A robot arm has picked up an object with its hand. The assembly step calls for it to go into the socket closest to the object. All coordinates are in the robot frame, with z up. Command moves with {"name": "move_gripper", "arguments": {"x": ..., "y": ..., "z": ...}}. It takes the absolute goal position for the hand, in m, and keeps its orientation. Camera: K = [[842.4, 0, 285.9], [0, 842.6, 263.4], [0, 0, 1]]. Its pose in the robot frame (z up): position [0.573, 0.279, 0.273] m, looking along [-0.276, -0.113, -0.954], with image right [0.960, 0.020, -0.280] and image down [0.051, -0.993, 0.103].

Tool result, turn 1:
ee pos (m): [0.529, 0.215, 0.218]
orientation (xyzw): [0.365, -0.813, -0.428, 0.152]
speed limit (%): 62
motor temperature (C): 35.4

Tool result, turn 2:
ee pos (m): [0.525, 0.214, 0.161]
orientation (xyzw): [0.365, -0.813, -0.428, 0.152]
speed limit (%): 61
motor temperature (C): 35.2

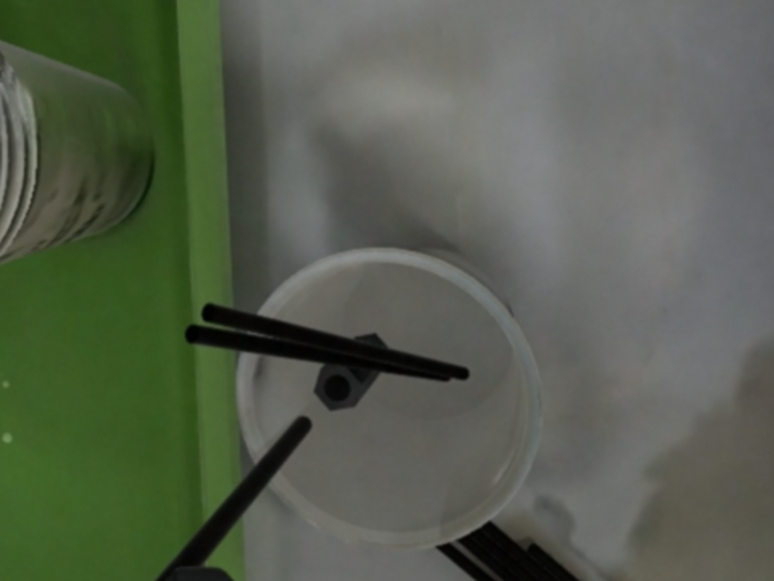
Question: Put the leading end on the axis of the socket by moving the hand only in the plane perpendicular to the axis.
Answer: {"name": "move_gripper", "arguments": {"x": 0.525, "y": 0.214, "z": 0.161}}
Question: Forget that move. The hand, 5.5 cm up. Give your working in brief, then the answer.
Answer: Now at [0.525, 0.214, 0.161]
Move by [0.000, 0.000, 0.055]
x: 0.525 + 0.000 = 0.525
y: 0.214 + 0.000 = 0.214
z: 0.161 + 0.055 = 0.216
Answer: {"name": "move_gripper", "arguments": {"x": 0.525, "y": 0.214, "z": 0.216}}
